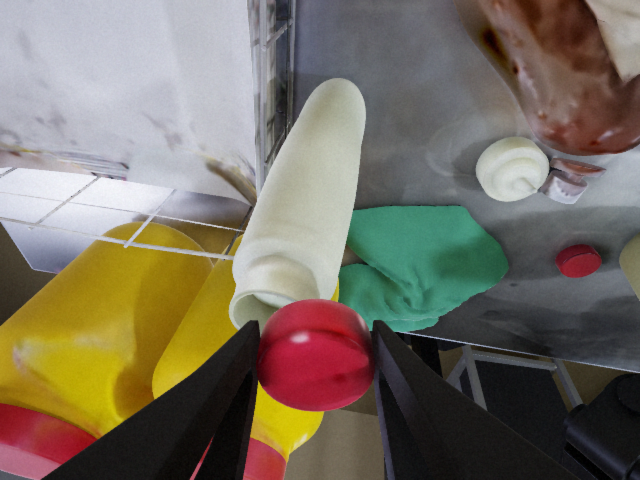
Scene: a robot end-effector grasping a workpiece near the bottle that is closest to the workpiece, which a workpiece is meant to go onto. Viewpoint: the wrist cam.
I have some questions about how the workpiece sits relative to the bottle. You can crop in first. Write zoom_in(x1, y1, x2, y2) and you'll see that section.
zoom_in(160, 160, 450, 450)
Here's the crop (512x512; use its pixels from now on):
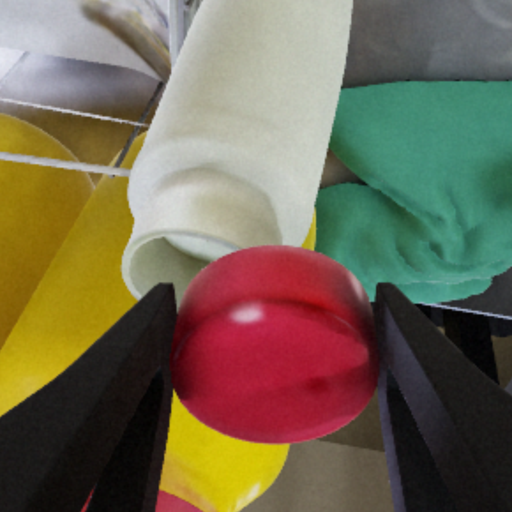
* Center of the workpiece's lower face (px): (275, 322)
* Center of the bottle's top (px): (195, 283)
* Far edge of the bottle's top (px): (188, 326)
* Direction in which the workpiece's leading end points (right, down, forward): [0.00, -0.45, 0.89]
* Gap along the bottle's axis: 7 mm
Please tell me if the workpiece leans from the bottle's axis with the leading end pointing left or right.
Left
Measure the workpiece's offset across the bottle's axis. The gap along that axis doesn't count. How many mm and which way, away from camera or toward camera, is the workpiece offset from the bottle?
4 mm toward the camera.
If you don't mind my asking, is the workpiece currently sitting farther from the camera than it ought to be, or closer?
closer
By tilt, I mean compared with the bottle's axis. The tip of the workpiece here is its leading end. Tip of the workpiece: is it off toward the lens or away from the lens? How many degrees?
Away from the lens, 12.7°
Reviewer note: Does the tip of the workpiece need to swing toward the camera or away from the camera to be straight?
The tip needs to swing 12.7° toward the camera.
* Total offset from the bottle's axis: 18 mm
